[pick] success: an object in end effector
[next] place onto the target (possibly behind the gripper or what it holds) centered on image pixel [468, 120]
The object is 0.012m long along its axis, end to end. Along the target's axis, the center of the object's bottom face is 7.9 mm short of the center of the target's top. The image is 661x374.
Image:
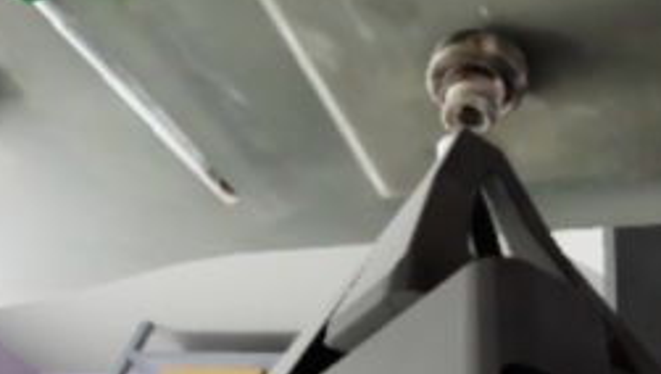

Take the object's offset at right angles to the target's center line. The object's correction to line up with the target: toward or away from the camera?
Toward
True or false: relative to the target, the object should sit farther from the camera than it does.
False
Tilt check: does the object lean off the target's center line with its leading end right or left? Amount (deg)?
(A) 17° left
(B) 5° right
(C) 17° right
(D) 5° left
A
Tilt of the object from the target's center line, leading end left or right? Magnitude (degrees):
left, 17°
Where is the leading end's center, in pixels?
x=457, y=144
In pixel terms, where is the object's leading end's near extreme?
x=460, y=130
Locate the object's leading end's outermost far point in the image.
x=454, y=158
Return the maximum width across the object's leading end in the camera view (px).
41 px
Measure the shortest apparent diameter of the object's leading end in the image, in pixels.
27 px
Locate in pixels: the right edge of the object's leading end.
x=477, y=144
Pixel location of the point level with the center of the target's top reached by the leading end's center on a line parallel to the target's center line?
x=462, y=124
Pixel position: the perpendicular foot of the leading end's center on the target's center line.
x=464, y=140
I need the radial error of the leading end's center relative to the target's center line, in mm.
2.7 mm
